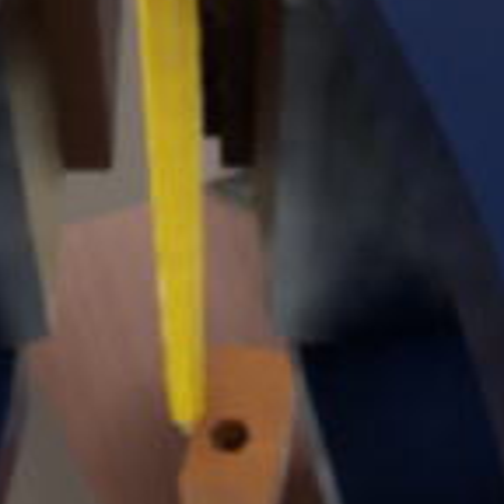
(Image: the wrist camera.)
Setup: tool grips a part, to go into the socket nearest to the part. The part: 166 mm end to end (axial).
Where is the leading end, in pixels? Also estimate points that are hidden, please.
[187, 431]
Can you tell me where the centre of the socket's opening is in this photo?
[229, 435]
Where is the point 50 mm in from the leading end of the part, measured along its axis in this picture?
[182, 321]
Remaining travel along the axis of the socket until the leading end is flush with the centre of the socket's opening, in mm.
2.1 mm
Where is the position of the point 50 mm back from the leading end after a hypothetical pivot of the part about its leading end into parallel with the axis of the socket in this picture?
[177, 304]
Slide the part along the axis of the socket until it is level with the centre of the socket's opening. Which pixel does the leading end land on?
[187, 435]
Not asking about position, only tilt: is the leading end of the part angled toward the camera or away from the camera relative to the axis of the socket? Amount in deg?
Away, 4 deg
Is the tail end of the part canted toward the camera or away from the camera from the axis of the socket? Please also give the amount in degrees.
Toward, 4 deg
